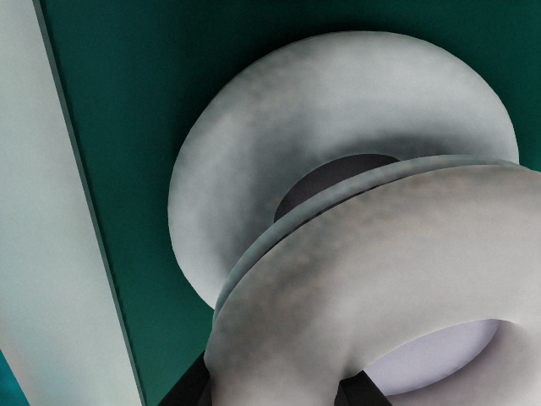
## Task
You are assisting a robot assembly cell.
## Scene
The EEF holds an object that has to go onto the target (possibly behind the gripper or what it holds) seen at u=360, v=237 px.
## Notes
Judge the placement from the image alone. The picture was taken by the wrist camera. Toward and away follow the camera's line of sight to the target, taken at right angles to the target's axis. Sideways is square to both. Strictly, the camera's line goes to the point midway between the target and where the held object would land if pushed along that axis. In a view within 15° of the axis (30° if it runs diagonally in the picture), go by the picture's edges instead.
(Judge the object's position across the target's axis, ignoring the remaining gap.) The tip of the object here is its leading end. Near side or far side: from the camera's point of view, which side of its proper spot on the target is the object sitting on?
Far side
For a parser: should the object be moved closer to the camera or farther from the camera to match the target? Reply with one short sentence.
It should be moved closer to the camera.
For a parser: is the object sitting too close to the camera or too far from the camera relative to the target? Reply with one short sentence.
It is too far from the camera.
